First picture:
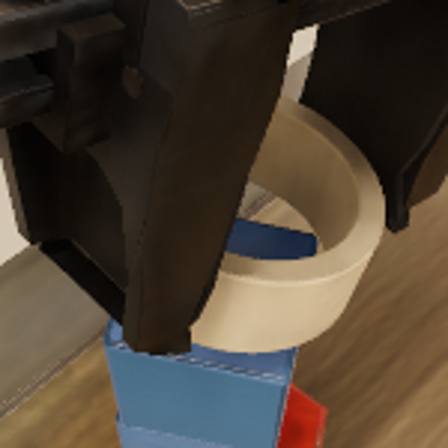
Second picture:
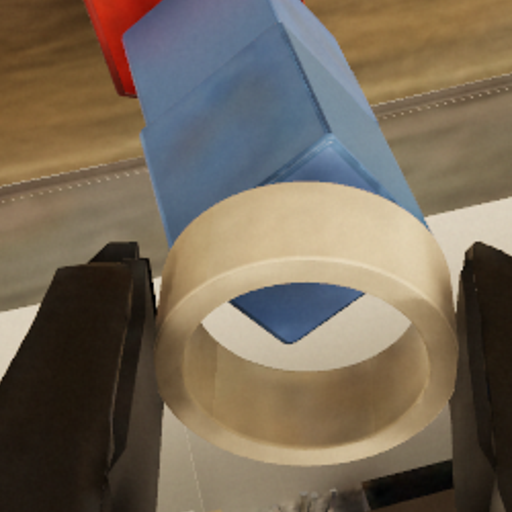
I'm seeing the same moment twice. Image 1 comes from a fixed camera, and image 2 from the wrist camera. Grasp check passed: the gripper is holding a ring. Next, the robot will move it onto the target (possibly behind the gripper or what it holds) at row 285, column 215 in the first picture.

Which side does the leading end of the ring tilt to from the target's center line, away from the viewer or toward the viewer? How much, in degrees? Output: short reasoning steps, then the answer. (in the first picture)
If it were straight, the ring would be seen about 36° from end-on
It's seen about 46° from end-on
Its back end leans 46 - 36 = 10° away from the viewer, so its leading end points toward the viewer
=> 10° toward

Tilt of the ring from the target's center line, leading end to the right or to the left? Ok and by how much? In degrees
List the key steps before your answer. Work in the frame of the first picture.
Leading end at (226, 248)
10 mm back along its center line: (241, 200)
If it were straight, that would be at (227, 206)
The difference has a component of 13.9 px to the right
At about 6.98 px/mm, that's 13.9 / 6.98 = 2.0 mm
Its back end leans asin(2.0 / 10) = 12° that way, so its leading end points to the left
=> 12° left

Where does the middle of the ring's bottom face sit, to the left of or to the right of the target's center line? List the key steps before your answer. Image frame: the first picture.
Leading end at (226, 248), target at (215, 285)
Gap along the axis ≈ 7.6 mm
Pushed straight on, it lands at (225, 276)
Its miss has a component of 9.8 px to the right
Scale that way ≈ 6.24 px/mm
Offset = 9.8 / 6.24 = 1.6 mm
=> right

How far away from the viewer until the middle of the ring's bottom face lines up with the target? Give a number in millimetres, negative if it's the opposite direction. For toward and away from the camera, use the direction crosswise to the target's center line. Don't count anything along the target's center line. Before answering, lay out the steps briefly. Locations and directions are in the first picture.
The first picture: leading end at (226, 248), target at (215, 285)
The second picture: leading end at (306, 292), target at (309, 252)
Let g be the gap along the axis, d the offset away from the first picture's camera, and s the offset to the right in the first picture
s ≈ 1.6 mm
In the first picture it looks 5.7 mm out along the axis: 0.55 g + 0.83 d - 0.01 s = 5.7
In the second picture it looks -2.4 mm across the axis (right is positive): -0.84 d - 0.53 s = -2.4
Solving: g = 7.6 mm, d = 1.8 mm
=> -1.8
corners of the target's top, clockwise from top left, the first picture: (147, 194), (322, 231), (289, 385), (97, 344)
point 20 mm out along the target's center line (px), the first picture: (216, 205)
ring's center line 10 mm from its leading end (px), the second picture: (306, 343)
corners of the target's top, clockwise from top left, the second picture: (165, 260), (332, 134), (442, 244), (289, 352)
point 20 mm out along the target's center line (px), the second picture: (346, 351)
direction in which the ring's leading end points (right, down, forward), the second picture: [-0.01, -0.70, 0.71]
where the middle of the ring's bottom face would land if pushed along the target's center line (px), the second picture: (293, 256)
